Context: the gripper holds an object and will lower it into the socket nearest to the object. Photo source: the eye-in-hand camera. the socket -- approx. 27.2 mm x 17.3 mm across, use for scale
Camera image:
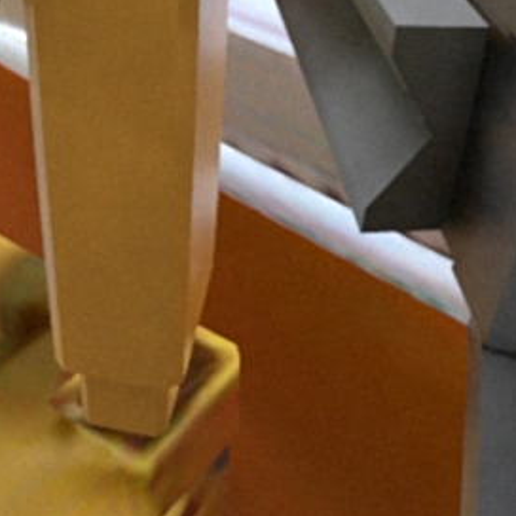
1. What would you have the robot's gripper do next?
Tilt the object's rear end 5° left, pivoting on its lower end. Twist it 26° clockwise, as seen from its rear end. Shift the object 1.0 mm right and 5.0 mm away from the camera. Then guide it straight in.
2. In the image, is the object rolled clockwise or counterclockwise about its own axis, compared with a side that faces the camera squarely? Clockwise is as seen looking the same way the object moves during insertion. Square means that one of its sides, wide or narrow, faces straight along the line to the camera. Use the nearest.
Clockwise
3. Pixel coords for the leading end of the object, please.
(138, 378)
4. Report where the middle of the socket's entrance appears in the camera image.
(143, 378)
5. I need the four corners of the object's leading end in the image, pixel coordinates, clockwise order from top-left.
(115, 325), (191, 338), (164, 438), (80, 422)
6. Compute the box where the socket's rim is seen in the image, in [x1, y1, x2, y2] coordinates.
[68, 320, 216, 442]
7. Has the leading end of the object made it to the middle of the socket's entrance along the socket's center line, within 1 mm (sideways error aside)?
No
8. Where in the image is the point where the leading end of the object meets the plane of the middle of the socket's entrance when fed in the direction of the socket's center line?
(141, 397)
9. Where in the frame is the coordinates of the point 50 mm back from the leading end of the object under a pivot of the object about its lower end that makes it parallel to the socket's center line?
(112, 180)
